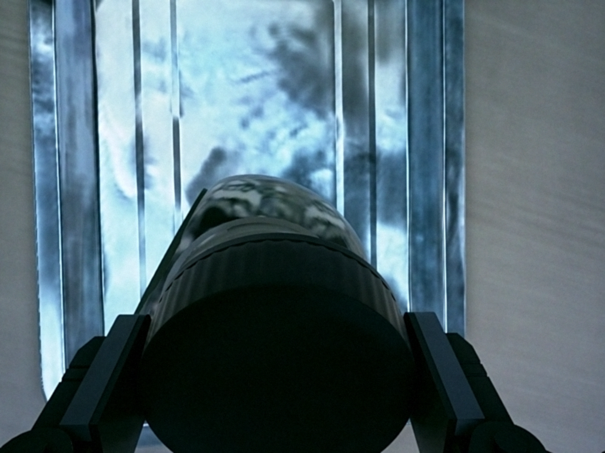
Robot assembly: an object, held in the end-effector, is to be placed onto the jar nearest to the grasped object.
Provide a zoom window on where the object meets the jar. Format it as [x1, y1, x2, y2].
[100, 83, 470, 453]
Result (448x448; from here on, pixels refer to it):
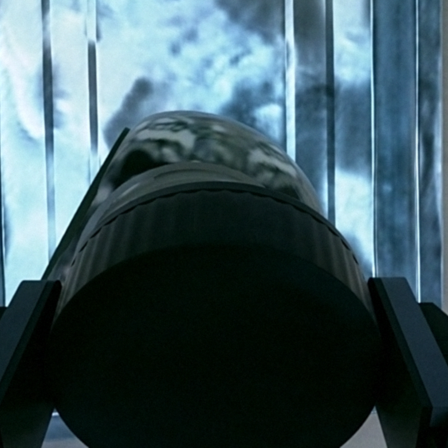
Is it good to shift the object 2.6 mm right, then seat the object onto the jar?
Not yet. That move goes the wrong way. Swing the object's back end 6° right and 27° up in the image, pivoting on its leading end. Move the object 2.6 mm left. Then push it straight on.
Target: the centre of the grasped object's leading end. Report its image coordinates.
[216, 310]
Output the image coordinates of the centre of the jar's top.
[197, 291]
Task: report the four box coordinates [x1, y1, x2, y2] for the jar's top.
[81, 177, 308, 404]
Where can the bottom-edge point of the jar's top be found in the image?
[197, 405]
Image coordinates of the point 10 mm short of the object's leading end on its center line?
[215, 343]
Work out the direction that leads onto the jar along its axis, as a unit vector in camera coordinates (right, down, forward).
[-0.15, -0.03, 0.99]
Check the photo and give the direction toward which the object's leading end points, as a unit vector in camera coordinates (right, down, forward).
[-0.03, -0.48, 0.88]
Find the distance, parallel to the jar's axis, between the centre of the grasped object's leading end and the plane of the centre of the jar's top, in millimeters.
Can't tell exactly from nearly end-on: probably 10 to 27 mm. A side view would help.
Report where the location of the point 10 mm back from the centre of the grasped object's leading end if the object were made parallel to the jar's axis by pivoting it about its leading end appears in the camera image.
[222, 322]
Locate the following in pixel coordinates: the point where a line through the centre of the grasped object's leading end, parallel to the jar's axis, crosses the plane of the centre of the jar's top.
[208, 290]
